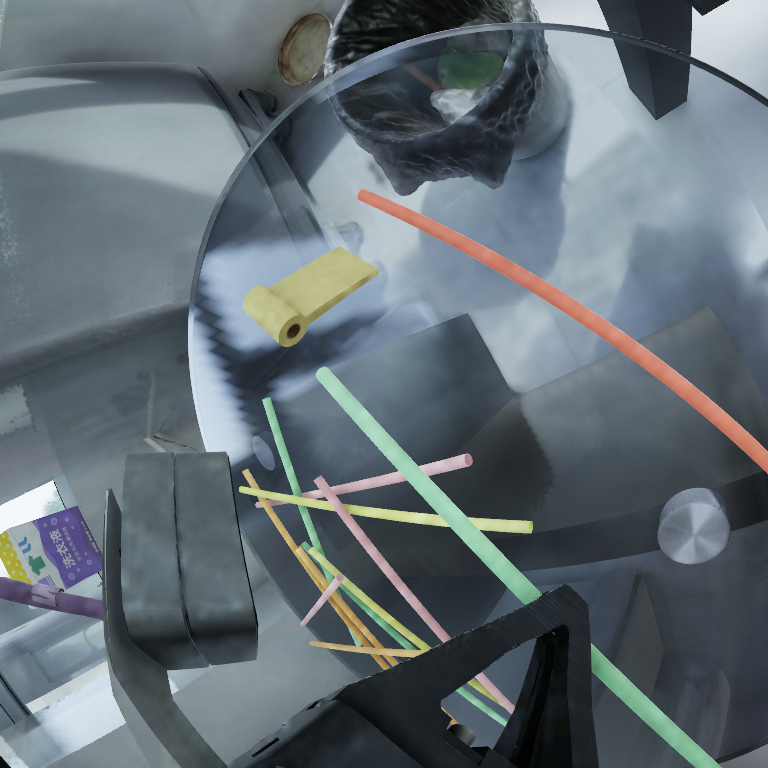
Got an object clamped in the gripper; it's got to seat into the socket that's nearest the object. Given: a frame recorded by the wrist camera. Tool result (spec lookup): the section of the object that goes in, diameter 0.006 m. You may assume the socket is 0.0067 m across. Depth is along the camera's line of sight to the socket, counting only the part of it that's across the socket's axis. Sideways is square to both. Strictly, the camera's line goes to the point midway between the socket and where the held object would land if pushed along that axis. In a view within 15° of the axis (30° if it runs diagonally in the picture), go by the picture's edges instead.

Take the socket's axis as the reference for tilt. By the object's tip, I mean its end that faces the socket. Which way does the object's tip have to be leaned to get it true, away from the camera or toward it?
Toward
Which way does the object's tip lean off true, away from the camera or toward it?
Away
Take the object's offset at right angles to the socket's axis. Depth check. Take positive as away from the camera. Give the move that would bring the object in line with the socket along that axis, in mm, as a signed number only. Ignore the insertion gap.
-8.7
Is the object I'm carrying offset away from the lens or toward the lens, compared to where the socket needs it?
It's offset away from the lens.
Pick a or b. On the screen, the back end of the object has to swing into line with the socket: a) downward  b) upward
b
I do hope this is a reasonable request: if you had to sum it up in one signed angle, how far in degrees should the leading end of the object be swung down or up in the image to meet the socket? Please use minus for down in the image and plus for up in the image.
-6°
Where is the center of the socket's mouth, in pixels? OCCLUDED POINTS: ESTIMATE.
(293, 331)
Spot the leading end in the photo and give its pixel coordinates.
(321, 372)
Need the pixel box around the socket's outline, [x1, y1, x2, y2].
[287, 324, 299, 338]
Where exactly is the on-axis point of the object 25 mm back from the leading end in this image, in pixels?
(358, 413)
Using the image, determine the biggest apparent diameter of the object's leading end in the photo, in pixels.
15
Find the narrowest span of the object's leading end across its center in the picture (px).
9
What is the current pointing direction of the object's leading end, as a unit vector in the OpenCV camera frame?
[-0.62, -0.61, 0.49]
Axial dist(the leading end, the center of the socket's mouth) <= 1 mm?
no
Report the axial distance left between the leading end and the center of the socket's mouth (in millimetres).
17.9
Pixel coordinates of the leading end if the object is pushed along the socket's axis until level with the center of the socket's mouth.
(294, 349)
